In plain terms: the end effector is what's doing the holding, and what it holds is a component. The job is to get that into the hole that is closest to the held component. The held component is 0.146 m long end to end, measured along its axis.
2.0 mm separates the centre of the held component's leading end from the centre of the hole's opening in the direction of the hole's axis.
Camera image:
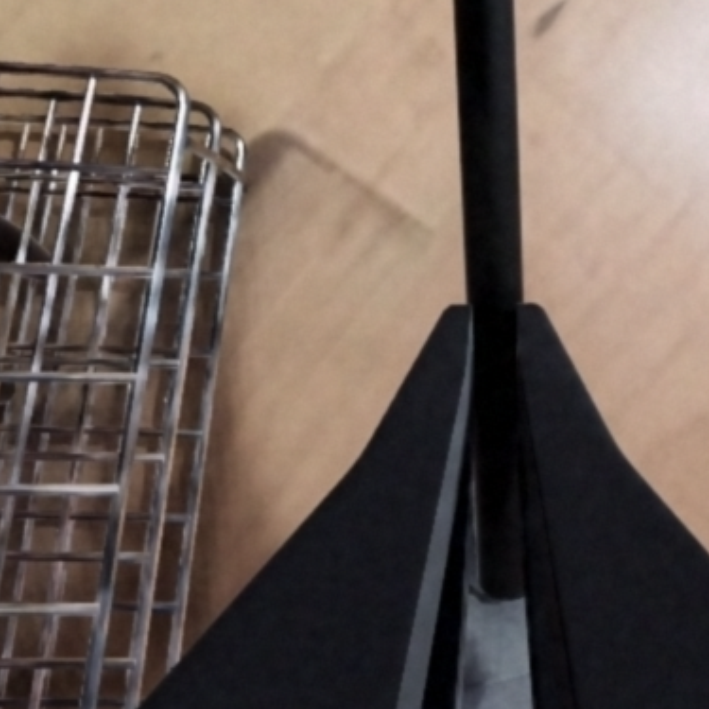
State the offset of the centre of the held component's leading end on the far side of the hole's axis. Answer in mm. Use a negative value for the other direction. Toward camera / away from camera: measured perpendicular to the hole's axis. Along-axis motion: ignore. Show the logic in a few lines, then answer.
Leading end at (505, 580), hole at (500, 564)
Gap along the axis ≈ 2.0 mm
Pushed straight in, it lands at (502, 591)
Its miss has a component of 25.3 px closer to the camera
Scale that way ≈ 5.88 px/mm
Offset = 25.3 / 5.88 = 4.3 mm
Answer: -4.3
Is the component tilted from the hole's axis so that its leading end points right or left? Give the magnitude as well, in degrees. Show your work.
Leading end at (505, 580)
50 mm back along its center line: (494, 239)
If it were straight, that would be at (579, 261)
The difference has a component of 89.2 px left
At about 7.87 px/mm, that's 89.2 / 7.87 = 11.3 mm
Its tail end leans asin(11.3 / 50) = 13° that way, so its leading end points right
Answer: Right, 13 degrees
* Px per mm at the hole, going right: 6.9
